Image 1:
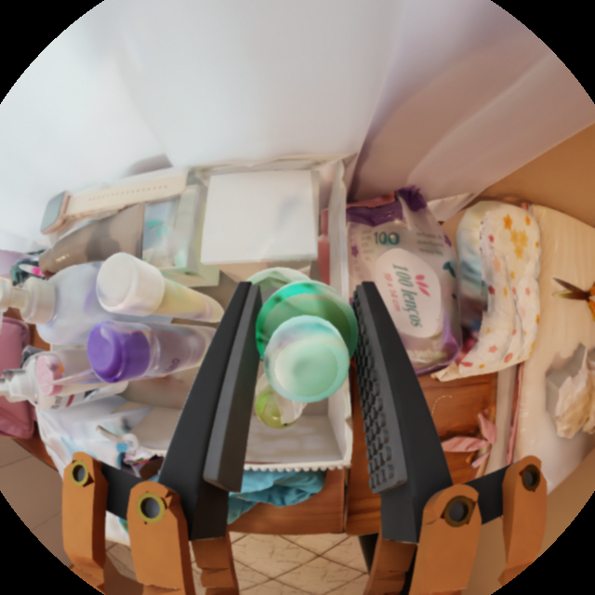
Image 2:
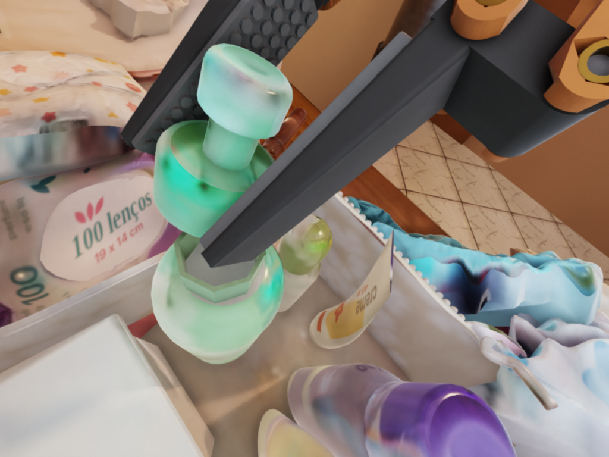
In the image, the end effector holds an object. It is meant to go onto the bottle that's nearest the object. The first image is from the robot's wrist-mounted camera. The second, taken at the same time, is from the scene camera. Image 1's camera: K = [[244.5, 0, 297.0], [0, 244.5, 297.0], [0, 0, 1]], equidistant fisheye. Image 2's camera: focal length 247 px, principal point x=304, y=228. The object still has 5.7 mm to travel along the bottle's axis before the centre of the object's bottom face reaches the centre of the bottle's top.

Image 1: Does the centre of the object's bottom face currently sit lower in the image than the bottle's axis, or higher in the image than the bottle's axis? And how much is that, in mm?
Lower, 6 mm

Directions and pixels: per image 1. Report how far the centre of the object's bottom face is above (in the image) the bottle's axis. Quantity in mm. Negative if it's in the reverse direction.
-6

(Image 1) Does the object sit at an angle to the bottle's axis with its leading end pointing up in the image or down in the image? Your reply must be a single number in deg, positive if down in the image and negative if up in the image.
-15

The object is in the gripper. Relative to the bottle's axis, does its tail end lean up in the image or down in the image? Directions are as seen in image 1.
Down

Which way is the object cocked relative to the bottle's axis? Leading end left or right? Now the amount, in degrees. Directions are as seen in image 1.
Right, 1°
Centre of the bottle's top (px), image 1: x=271, y=310
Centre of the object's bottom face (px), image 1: x=306, y=323
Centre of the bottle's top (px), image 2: x=221, y=247
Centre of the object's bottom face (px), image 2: x=213, y=198
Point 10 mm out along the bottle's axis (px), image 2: x=220, y=232
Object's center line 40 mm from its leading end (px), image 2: x=252, y=76
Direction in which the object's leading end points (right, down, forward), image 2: [-0.46, 0.58, 0.67]
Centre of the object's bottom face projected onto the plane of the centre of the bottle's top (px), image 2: x=213, y=208
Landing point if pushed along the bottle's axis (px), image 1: x=306, y=324
